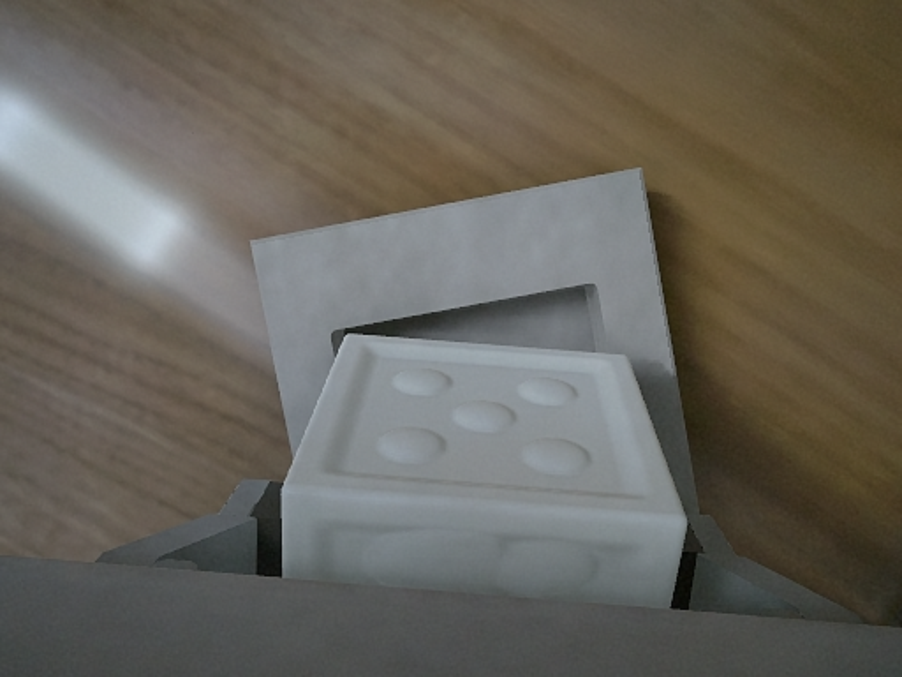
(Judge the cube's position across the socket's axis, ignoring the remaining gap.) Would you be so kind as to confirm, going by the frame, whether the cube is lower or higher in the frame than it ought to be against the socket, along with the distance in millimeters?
Lower, 3 mm
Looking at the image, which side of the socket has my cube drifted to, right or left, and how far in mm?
Left, 2 mm
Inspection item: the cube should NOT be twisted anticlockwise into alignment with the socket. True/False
False
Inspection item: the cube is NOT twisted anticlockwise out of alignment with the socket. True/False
True
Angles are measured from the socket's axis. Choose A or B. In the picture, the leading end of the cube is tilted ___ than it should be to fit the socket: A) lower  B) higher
B
